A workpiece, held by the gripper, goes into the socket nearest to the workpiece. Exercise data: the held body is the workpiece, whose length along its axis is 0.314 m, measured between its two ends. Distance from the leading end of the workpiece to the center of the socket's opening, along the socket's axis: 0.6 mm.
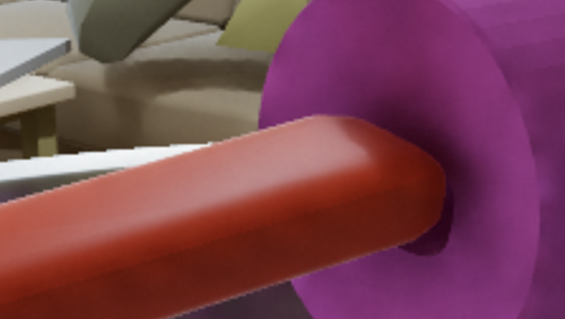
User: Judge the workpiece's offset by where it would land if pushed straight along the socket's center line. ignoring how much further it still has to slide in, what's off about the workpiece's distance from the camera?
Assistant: it's too close
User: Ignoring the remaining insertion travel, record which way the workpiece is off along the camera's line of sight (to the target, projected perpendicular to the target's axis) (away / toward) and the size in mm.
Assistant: Toward, 4.4 mm
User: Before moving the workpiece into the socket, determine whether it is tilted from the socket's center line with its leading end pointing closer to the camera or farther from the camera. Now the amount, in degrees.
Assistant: Closer, 1 degree
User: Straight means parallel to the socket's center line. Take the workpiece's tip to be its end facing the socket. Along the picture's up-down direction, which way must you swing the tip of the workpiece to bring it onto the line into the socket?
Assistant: Downward
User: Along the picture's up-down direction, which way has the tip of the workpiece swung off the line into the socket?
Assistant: Upward
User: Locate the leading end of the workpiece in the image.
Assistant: (406, 163)
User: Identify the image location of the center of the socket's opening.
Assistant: (384, 186)
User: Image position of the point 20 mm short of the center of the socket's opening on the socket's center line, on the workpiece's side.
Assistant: (213, 228)
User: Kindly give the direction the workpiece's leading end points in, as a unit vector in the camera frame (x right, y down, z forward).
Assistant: [0.80, -0.28, 0.53]
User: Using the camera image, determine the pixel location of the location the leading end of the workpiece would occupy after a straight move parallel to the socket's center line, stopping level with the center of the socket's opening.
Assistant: (411, 162)
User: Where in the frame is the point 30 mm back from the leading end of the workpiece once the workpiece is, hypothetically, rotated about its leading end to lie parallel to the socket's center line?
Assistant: (134, 228)
